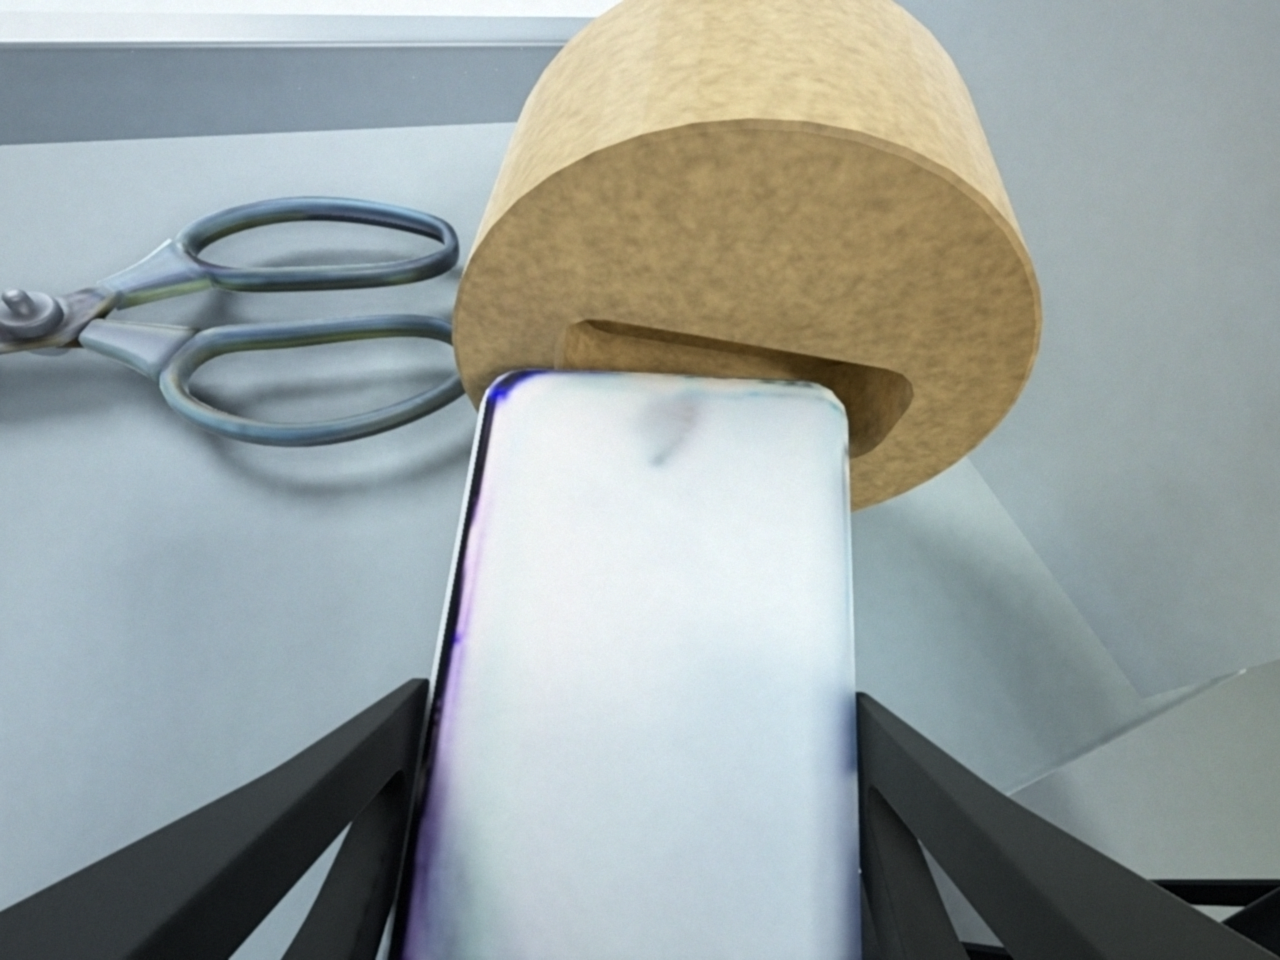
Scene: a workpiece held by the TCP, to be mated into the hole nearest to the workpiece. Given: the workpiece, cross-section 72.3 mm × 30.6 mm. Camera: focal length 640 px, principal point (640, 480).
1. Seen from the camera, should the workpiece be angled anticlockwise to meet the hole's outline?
No
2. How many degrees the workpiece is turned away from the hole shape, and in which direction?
11° counterclockwise
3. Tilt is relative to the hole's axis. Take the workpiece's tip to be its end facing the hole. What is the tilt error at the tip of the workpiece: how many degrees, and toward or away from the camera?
13° toward the camera
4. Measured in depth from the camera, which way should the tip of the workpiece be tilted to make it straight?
Away from the camera
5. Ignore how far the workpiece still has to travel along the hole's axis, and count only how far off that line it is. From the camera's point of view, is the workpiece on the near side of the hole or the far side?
The near side.
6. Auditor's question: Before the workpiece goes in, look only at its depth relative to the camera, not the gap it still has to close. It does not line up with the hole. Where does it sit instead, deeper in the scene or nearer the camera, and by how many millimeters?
Nearer the camera, 3.7 mm
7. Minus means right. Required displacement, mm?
-13.5 mm
